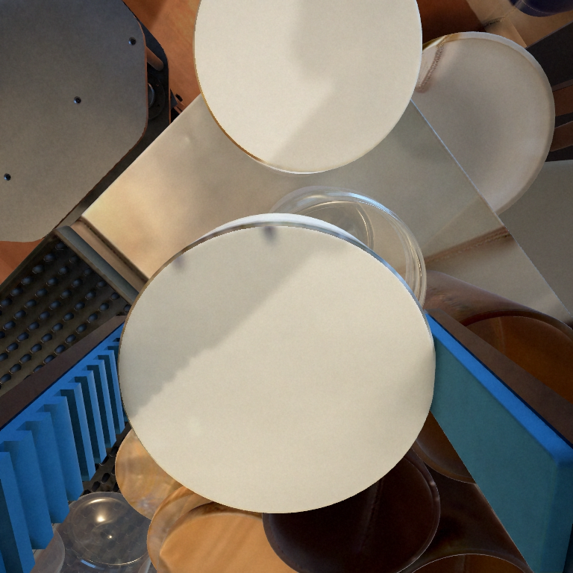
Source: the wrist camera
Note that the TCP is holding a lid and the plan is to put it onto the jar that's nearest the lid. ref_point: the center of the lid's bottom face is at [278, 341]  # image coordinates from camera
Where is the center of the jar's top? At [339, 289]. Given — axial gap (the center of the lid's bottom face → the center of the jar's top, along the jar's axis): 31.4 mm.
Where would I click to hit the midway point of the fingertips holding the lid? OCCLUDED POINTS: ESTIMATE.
[278, 348]
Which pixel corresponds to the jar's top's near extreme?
[321, 200]
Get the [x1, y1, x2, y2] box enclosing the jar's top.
[251, 199, 427, 369]
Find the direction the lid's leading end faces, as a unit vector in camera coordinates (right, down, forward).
[0.00, -0.25, 0.97]
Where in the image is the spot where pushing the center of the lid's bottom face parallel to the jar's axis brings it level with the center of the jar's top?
[280, 303]
